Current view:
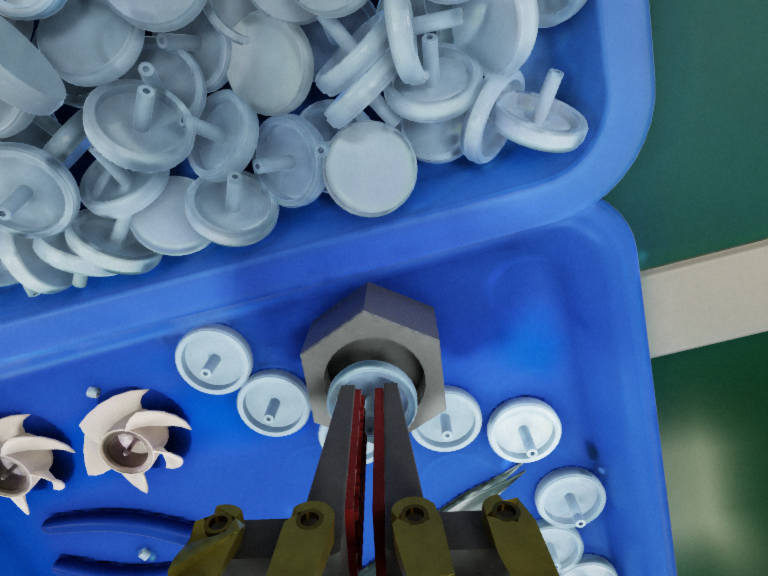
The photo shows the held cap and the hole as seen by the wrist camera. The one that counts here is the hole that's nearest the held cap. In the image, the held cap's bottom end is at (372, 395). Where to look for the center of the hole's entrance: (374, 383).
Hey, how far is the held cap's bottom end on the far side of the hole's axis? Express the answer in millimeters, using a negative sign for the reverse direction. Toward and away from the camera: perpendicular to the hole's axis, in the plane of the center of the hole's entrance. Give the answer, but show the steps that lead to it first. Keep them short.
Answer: Leading end at (372, 395), hole at (374, 383)
Gap along the axis ≈ 3.9 mm
Pushed straight in, it lands at (373, 390)
Its miss has a component of 6.7 px to the far side
Scale that way ≈ 2.36 px/mm
Offset = 6.7 / 2.36 = 2.8 mm
Final answer: 2.8
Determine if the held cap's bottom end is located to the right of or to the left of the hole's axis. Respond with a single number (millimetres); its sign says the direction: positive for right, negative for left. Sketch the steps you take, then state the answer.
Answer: Leading end at (372, 395), hole at (374, 383)
Gap along the axis ≈ 3.9 mm
Pushed straight in, it lands at (373, 390)
Its miss has a component of 0.7 px left
Scale that way ≈ 2.71 px/mm
Offset = 0.7 / 2.71 = 0.3 mm
Final answer: -0.3
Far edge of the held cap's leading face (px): (370, 429)
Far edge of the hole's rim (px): (371, 426)
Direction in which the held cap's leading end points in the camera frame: [0.03, -0.40, 0.92]
